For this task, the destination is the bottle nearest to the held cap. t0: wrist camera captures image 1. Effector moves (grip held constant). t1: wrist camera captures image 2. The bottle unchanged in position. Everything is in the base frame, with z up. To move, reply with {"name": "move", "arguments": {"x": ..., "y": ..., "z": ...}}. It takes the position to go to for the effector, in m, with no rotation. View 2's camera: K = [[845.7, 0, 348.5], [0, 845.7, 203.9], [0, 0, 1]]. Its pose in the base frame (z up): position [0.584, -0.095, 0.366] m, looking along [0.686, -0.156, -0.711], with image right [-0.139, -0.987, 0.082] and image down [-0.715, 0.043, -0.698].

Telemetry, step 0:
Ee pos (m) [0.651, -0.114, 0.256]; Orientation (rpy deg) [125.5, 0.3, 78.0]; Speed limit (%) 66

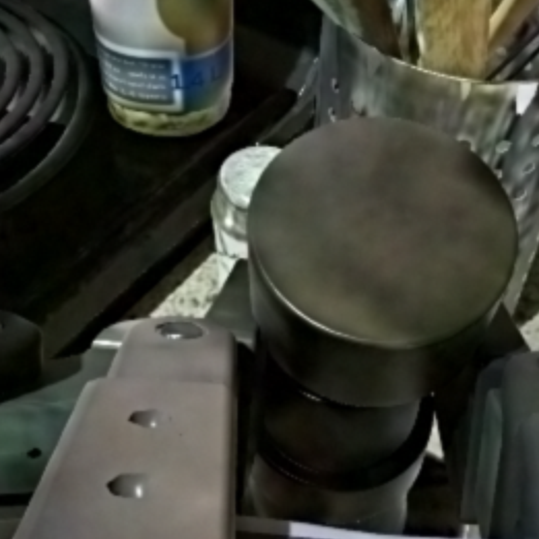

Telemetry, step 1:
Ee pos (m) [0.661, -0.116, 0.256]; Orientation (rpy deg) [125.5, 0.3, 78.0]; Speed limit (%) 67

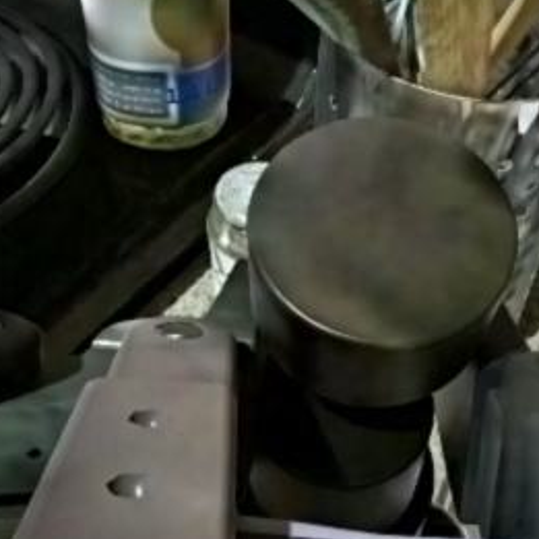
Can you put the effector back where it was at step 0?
{"name": "move", "arguments": {"x": 0.651, "y": -0.114, "z": 0.256}}
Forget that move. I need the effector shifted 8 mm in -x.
{"name": "move", "arguments": {"x": 0.653, "y": -0.116, "z": 0.256}}
